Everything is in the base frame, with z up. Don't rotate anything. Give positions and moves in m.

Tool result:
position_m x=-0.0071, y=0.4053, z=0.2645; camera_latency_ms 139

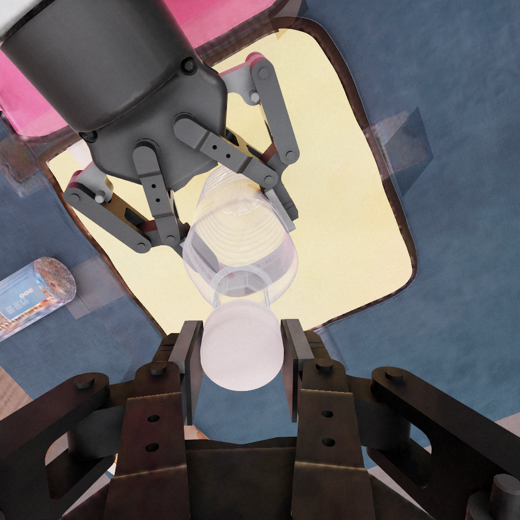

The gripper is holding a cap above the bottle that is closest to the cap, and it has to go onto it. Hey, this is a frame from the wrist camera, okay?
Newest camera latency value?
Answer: 139 ms

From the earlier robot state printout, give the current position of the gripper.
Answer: x=-0.0071, y=0.4053, z=0.2645
